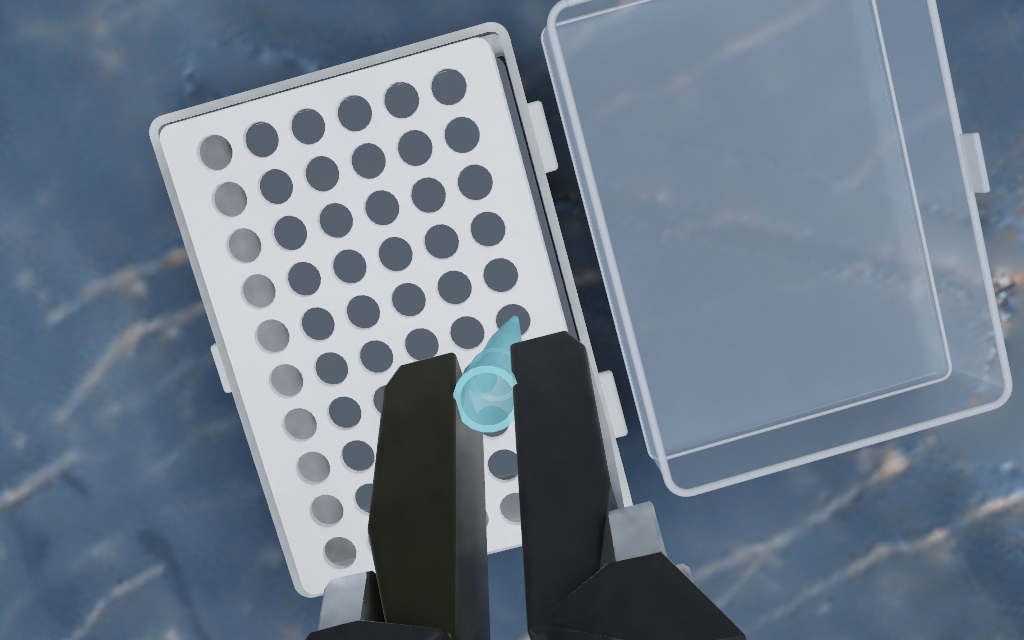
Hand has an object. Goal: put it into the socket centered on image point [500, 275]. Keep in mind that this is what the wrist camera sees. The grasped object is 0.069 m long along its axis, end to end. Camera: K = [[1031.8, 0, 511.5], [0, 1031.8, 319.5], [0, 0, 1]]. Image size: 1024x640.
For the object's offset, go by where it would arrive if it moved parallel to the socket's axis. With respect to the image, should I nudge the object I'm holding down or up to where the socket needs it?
up

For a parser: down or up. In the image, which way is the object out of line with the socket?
down

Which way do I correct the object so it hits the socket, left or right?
left

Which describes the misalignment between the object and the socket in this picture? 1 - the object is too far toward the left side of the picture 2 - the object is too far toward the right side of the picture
2
